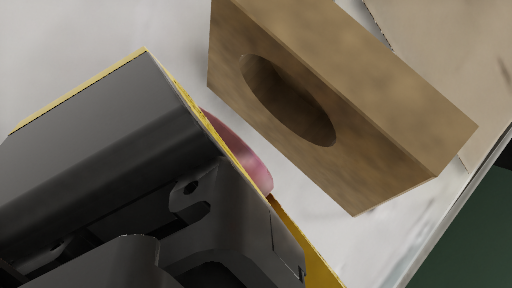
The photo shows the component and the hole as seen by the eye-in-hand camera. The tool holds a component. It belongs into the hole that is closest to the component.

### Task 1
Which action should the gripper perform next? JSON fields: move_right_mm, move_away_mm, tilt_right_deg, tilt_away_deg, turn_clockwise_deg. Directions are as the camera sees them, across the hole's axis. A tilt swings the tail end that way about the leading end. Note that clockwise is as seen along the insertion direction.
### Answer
{"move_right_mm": 3.1, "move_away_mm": 5.2, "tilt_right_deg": -1, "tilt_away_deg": -1, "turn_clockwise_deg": 0}
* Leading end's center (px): [229, 144]
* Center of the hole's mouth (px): [286, 101]
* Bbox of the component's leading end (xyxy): [183, 99, 276, 187]
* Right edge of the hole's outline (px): [332, 146]
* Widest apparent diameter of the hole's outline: 128 px
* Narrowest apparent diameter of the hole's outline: 42 px
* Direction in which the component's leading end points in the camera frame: [0.66, -0.71, 0.23]

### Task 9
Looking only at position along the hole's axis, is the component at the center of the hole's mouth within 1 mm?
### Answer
No
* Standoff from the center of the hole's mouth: 21.0 mm
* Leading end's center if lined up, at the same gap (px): [235, 155]
